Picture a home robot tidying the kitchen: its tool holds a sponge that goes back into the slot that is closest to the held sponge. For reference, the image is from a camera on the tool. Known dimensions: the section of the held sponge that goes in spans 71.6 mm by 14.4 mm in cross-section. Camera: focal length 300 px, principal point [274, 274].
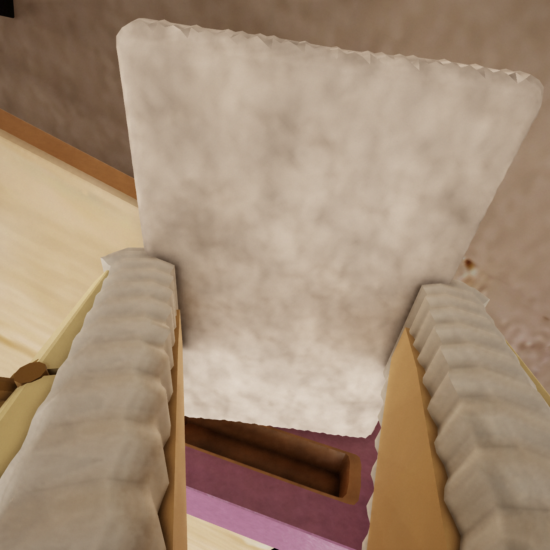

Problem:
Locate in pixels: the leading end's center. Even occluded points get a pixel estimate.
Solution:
[270, 411]

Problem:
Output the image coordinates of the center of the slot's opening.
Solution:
[257, 445]

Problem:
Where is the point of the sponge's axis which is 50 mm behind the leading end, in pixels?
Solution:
[288, 302]

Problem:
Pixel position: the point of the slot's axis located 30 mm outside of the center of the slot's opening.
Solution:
[265, 400]

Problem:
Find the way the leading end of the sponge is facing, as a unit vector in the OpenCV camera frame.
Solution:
[-0.11, 0.84, 0.54]

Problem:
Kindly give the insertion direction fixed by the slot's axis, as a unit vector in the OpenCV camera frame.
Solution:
[-0.12, 0.83, 0.54]

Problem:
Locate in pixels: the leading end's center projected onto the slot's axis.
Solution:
[263, 411]

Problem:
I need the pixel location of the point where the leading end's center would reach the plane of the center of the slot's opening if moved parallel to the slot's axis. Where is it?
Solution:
[263, 446]

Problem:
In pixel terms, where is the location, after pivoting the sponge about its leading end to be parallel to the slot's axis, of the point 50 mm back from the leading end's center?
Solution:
[290, 302]

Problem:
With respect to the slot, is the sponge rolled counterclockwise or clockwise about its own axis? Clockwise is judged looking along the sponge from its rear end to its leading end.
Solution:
Counterclockwise

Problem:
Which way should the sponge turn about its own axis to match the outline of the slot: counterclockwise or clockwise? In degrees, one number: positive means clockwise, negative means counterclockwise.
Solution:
12

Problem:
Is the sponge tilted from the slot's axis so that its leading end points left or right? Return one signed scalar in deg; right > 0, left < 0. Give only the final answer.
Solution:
1

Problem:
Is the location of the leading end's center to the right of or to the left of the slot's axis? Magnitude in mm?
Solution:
Right, 2.4 mm
